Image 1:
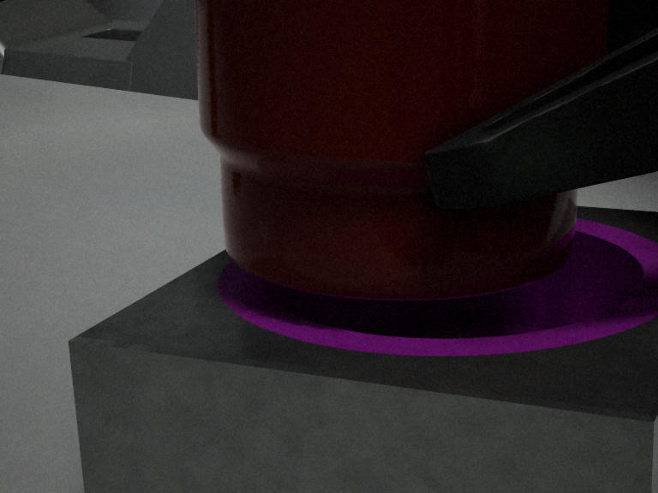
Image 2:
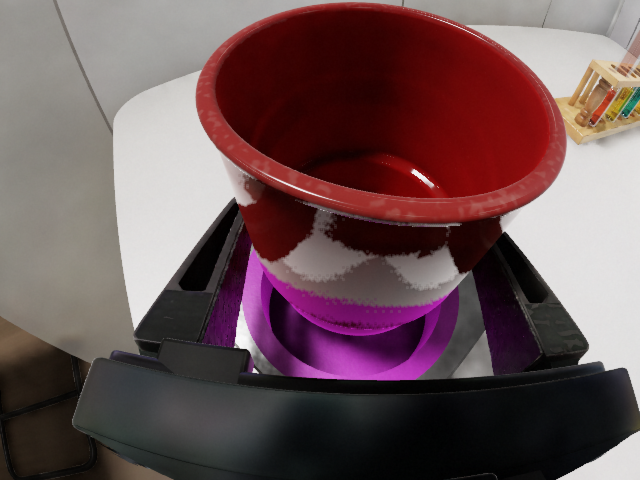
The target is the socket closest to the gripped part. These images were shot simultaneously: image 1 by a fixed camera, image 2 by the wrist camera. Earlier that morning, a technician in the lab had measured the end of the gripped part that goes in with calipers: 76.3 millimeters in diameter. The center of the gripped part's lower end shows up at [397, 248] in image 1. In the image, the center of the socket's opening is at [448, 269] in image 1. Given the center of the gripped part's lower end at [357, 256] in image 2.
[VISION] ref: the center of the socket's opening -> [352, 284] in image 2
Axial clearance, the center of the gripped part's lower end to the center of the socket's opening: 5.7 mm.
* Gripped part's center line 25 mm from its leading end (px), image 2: [363, 223]
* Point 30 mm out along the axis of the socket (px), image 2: [360, 246]
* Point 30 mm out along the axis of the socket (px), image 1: [446, 124]
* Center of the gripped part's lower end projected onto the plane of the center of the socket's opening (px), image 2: [355, 262]

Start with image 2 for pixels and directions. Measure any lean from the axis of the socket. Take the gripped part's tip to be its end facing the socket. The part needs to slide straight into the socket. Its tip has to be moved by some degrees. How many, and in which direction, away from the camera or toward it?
2 degrees, toward the camera.
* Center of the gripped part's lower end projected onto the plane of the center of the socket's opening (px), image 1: [398, 275]

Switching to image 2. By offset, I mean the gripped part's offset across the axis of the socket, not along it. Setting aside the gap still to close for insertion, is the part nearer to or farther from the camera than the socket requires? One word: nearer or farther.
farther

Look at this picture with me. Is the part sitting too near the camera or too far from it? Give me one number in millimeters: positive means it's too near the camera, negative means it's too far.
-10 mm
